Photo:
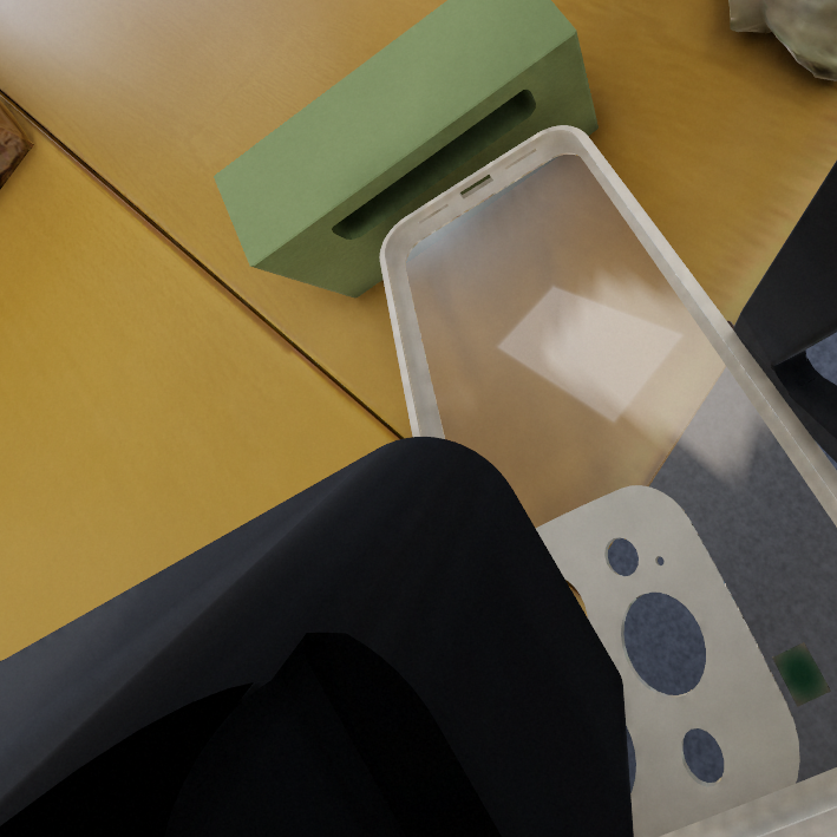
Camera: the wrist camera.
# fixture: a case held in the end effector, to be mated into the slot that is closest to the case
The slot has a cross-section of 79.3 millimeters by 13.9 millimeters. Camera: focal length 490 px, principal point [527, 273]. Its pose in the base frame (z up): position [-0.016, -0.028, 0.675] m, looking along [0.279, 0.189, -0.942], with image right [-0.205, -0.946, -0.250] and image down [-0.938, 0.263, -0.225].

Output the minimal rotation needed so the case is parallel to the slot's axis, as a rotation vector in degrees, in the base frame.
[7, -19, 5]

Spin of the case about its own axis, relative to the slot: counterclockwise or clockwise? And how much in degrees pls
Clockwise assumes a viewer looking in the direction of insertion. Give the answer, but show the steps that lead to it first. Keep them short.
Across its leading end, its midline runs from [397, 231] to [554, 132]
Matched to the slot, that would run from [397, 230] to [555, 133]
So it's rolled about 1° counterclockwise
So: 1° counterclockwise

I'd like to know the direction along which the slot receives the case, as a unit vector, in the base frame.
[0.94, 0.33, 0.00]

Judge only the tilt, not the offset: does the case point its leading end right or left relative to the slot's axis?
right

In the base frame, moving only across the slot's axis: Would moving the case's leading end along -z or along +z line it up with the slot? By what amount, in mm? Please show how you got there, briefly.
Move right ≈ -8.4 mm, along [0.33, -0.94, -0.11]
Move to the far side ≈ -0.7 mm, along [-0.04, 0.11, -0.99]
z: -8.4 × -0.11 + -0.7 × -0.99 = 1.6 mm
So: 1.6 mm +z

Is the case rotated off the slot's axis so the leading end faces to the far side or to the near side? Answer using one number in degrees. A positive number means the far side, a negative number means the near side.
20

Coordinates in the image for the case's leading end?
[474, 183]

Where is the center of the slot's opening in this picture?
[435, 169]

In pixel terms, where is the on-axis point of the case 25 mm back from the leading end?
[496, 233]

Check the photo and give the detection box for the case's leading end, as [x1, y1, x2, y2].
[389, 121, 559, 238]

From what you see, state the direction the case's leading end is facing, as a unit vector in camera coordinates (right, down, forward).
[-0.32, -0.71, 0.62]

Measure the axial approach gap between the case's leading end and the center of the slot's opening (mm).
11.9

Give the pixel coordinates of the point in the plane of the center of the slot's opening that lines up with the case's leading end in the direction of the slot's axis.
[457, 156]

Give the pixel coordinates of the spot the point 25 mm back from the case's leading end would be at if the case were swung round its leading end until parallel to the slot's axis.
[512, 242]
